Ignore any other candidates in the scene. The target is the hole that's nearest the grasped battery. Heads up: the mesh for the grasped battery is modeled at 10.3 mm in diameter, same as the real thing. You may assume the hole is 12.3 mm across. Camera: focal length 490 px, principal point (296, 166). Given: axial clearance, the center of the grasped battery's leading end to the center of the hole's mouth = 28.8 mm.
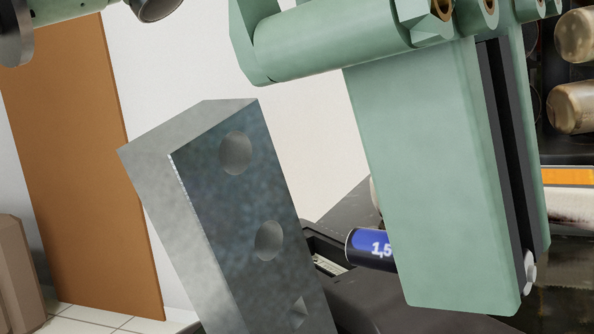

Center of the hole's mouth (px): (269, 240)
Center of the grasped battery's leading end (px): (353, 245)
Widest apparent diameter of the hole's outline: 41 px
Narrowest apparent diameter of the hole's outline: 28 px
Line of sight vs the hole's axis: 47 deg
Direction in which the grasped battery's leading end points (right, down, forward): [-0.79, -0.04, 0.61]
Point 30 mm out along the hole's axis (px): (351, 259)
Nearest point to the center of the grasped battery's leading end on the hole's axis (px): (347, 258)
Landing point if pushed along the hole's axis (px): (275, 229)
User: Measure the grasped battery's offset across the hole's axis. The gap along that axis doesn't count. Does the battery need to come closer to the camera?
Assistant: Yes.
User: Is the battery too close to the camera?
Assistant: No.
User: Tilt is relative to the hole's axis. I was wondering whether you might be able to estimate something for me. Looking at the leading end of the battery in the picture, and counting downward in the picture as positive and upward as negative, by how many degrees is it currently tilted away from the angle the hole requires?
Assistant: +2°
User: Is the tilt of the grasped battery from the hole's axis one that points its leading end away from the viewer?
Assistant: No
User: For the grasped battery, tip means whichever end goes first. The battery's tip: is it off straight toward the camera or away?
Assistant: Toward, by 3°.
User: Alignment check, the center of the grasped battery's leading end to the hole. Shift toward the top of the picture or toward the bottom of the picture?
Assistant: Down
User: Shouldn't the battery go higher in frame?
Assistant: No
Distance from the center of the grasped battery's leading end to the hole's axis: 3.8 mm
